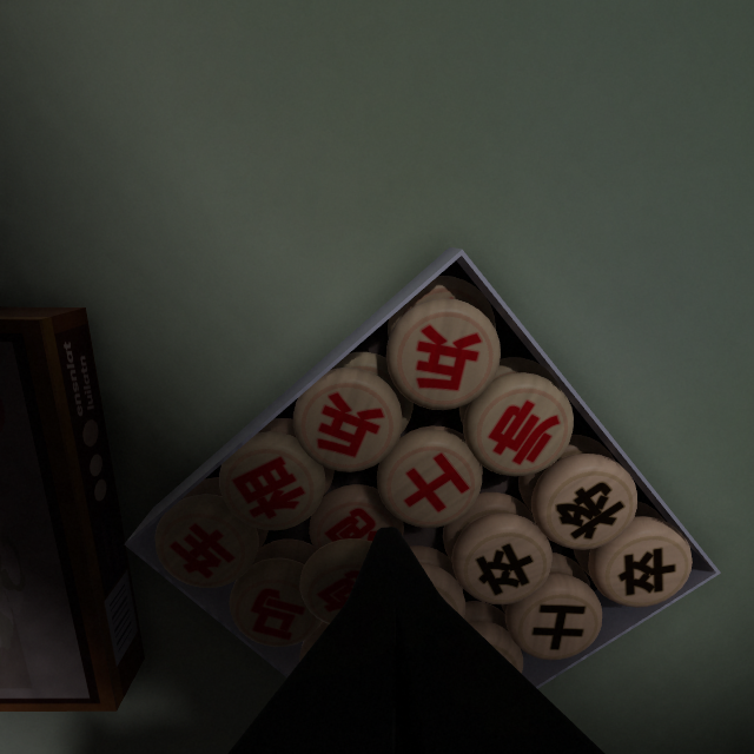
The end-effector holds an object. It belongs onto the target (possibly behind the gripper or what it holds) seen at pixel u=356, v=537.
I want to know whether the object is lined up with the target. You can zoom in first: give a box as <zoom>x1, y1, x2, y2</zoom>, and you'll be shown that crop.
<zoom>290, 440, 470, 620</zoom>
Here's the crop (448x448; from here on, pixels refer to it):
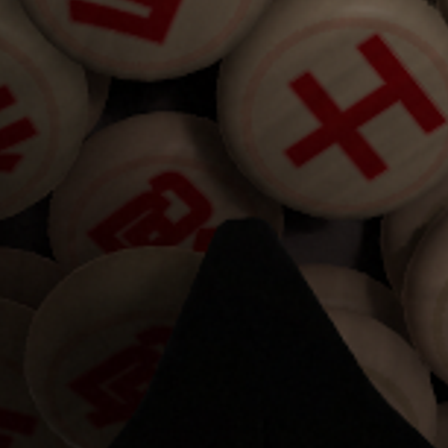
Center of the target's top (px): (164, 243)
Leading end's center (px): (158, 328)
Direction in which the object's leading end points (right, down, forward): [-0.01, -0.43, 0.90]
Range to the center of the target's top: 14.0 cm
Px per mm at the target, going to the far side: 7.7
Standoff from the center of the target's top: 9 mm
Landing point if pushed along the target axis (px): (161, 274)

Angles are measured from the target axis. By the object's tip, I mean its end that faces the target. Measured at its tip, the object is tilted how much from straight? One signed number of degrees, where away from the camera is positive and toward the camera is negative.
-8°

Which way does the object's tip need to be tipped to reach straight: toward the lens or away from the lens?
Away from the lens, by 8°.

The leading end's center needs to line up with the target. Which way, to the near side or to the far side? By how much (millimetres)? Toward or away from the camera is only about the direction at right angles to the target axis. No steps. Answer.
4 mm to the near side

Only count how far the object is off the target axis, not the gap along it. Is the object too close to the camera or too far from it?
Too far
